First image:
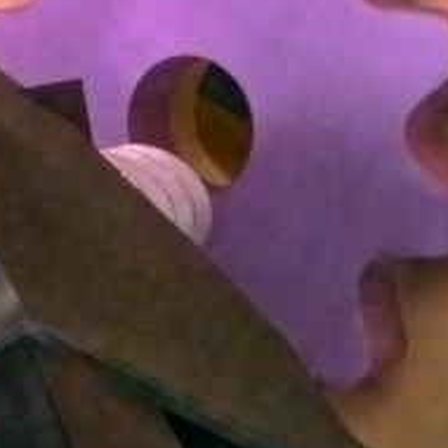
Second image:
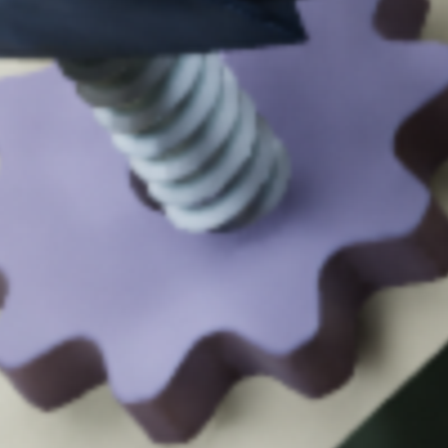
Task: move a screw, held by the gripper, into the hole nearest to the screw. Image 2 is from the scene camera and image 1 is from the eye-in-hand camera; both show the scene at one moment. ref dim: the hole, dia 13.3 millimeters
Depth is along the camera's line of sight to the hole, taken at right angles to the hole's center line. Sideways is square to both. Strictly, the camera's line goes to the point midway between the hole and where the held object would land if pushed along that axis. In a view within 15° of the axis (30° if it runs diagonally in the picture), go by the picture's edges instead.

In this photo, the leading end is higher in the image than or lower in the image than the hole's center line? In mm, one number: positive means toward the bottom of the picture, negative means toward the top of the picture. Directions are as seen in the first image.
6.7
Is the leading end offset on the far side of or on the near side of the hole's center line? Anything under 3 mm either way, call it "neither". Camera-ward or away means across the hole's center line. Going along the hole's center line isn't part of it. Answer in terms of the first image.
Far side
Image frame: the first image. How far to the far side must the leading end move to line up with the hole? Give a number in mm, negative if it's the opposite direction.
-4.0
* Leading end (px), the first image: (162, 202)
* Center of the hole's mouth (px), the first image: (187, 125)
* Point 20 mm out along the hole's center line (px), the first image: (74, 141)
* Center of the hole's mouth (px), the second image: (191, 152)
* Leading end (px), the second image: (238, 186)
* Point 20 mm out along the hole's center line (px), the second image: (99, 40)
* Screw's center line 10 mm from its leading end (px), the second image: (194, 126)
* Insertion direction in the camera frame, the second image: [0.46, 0.54, 0.71]
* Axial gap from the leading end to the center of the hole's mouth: 0.8 mm
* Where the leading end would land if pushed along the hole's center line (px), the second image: (241, 190)
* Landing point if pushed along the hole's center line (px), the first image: (166, 201)
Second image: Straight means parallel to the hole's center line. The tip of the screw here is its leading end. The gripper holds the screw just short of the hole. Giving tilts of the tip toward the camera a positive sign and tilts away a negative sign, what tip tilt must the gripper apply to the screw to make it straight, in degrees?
-2°
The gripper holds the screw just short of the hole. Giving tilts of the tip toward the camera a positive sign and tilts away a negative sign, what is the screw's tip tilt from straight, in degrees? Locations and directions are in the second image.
+2°
